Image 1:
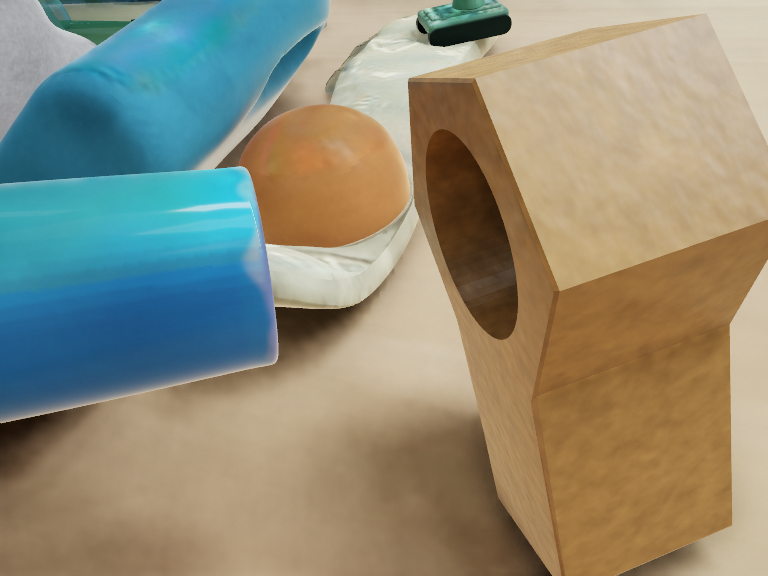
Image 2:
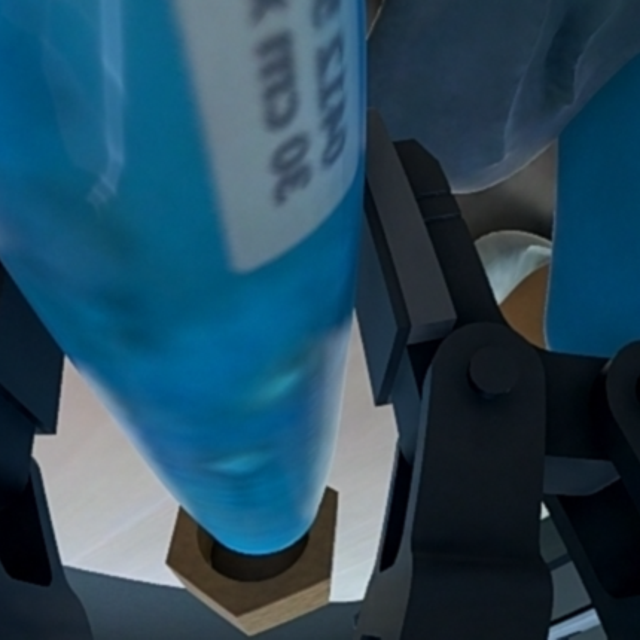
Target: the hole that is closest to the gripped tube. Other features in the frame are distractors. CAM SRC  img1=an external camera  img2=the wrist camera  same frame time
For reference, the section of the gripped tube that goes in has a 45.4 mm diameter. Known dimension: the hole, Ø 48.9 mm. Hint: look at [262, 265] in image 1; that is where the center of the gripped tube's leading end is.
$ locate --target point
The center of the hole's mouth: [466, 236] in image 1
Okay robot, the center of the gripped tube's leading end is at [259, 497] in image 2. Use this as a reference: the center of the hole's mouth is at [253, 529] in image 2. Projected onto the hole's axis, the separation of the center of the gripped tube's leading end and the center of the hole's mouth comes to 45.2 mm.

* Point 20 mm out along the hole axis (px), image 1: [383, 263]
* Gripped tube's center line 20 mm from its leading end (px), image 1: [167, 279]
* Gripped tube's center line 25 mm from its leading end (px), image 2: [254, 479]
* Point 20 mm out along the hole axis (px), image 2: [247, 513]
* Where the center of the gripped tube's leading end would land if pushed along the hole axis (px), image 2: [269, 537]
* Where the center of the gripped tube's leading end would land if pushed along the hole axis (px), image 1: [453, 206]
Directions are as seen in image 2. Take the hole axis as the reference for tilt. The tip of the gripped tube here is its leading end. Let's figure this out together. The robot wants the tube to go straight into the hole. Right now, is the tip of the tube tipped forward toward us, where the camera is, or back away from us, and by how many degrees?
Back away from us, 10.1 degrees.
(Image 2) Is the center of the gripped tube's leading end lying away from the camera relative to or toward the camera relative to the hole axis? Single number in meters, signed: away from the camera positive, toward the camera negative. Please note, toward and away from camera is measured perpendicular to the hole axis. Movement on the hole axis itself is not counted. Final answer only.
-0.0057
